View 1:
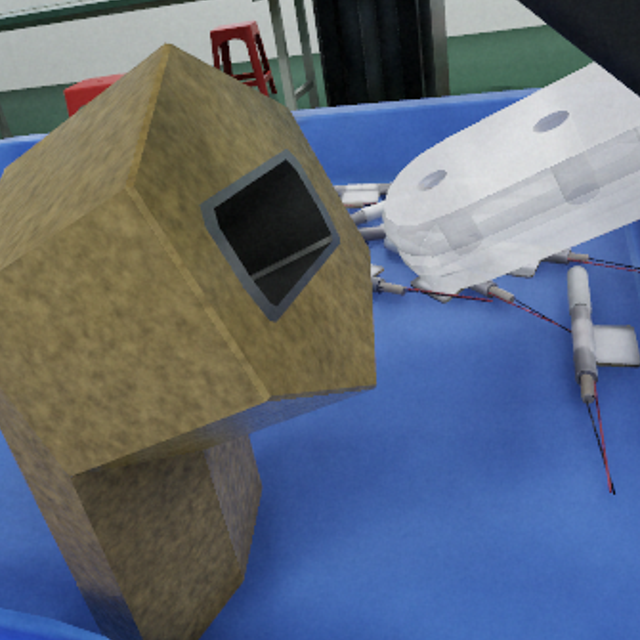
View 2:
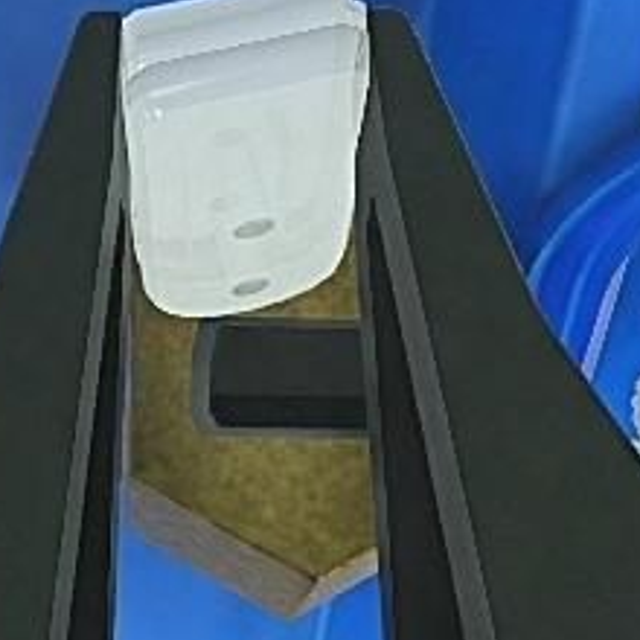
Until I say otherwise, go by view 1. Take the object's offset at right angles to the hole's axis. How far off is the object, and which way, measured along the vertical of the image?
7.6 mm toward the bottom
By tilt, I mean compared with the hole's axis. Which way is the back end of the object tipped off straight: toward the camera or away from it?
The back end is tipped away from the camera.
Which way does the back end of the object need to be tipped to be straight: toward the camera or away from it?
The back end needs to be tipped toward the camera.
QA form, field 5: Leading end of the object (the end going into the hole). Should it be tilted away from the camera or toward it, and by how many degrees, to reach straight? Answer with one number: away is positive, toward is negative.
4°
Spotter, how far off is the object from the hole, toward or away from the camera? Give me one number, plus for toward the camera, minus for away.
-10.7 mm
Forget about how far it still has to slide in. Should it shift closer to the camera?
Yes
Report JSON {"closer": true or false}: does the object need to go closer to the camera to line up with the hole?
{"closer": true}
